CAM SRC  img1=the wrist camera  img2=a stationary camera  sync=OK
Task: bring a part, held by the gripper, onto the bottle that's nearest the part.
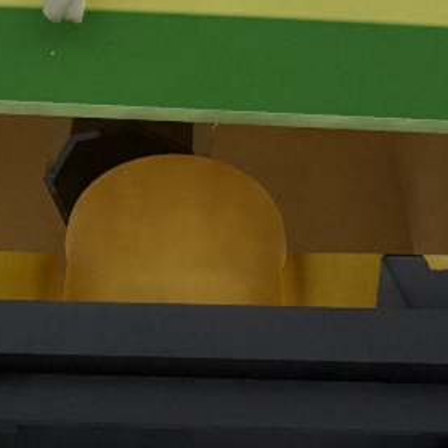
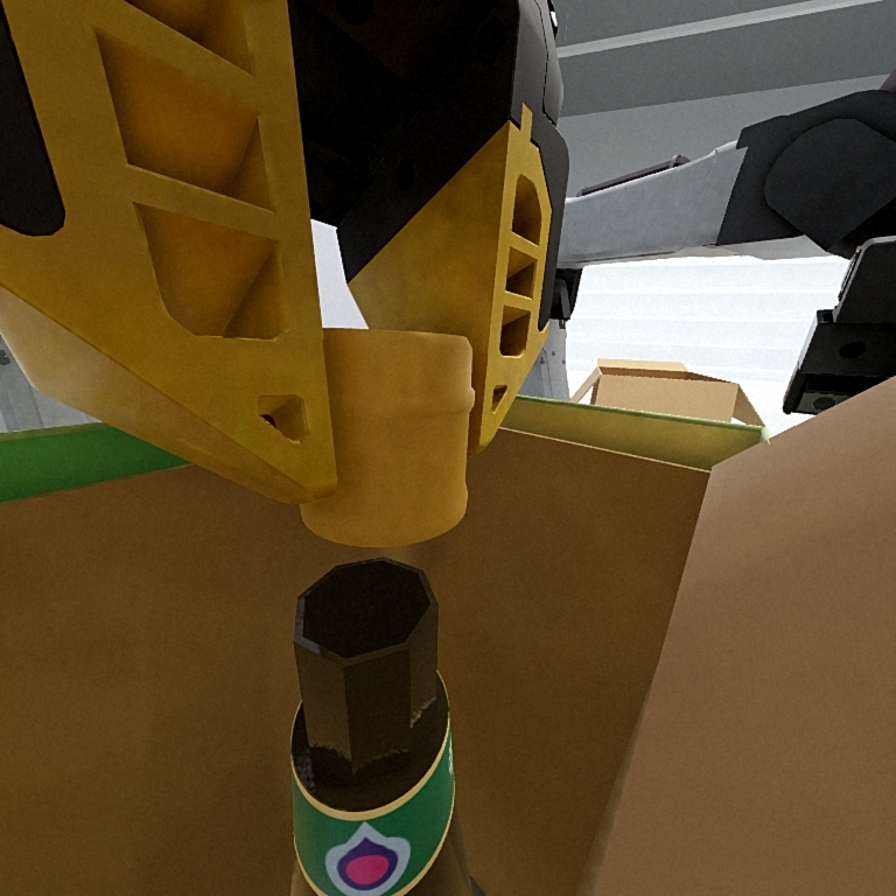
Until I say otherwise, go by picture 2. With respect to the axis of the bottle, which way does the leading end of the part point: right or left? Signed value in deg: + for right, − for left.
-1
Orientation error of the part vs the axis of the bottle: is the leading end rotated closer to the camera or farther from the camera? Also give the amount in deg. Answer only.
1 degree closer
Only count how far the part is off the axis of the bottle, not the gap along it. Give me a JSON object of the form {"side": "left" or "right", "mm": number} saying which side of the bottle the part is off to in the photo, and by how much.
{"side": "right", "mm": 5}
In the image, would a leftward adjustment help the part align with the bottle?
Yes
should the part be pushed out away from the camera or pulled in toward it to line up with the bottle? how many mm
pulled in toward the camera, 9 mm
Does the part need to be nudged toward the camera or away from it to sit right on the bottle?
Toward it
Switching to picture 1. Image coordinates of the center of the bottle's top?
(127, 189)
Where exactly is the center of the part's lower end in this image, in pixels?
(175, 239)
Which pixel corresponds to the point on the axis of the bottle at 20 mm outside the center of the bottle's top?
(117, 272)
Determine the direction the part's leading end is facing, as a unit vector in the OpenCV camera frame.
[0.04, -0.69, 0.73]
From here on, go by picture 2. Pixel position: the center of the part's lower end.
(387, 501)
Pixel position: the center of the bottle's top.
(367, 599)
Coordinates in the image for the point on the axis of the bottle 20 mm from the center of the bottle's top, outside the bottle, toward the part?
(363, 511)
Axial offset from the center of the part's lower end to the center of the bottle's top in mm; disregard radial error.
17 mm
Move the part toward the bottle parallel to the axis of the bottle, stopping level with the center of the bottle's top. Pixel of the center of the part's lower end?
(389, 568)
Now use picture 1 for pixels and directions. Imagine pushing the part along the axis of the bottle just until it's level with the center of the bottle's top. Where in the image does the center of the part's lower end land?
(179, 170)
